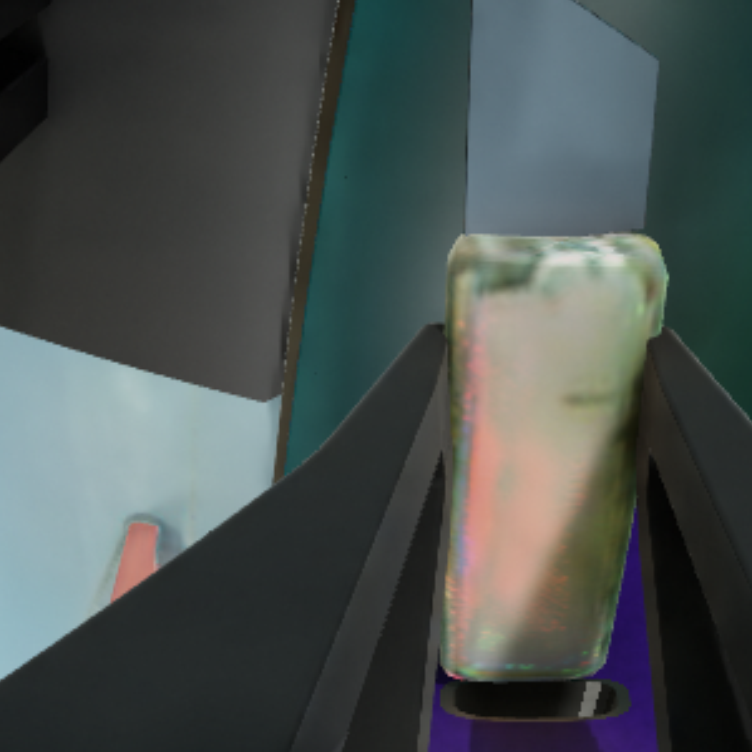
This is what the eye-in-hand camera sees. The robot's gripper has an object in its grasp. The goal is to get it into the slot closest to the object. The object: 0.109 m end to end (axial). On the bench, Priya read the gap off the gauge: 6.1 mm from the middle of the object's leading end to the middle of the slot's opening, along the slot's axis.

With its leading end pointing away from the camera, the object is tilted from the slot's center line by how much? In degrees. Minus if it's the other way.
-1.2
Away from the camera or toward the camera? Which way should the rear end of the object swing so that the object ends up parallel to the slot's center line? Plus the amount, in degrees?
toward, 1.2°
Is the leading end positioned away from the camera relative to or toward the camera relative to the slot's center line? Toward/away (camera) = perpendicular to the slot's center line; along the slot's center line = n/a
away
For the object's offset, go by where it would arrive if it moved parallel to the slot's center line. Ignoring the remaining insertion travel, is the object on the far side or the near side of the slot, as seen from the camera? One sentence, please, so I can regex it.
It is on the far side.
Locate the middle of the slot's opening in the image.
(536, 699)
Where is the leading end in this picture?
(521, 669)
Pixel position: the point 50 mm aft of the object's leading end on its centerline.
(541, 436)
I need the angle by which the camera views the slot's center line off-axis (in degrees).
31.1°
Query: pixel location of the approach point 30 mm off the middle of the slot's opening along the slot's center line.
(554, 589)
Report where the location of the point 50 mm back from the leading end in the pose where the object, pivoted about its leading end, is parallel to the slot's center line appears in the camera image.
(552, 443)
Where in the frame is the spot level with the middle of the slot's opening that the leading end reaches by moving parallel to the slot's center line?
(518, 689)
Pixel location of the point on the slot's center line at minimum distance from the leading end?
(539, 679)
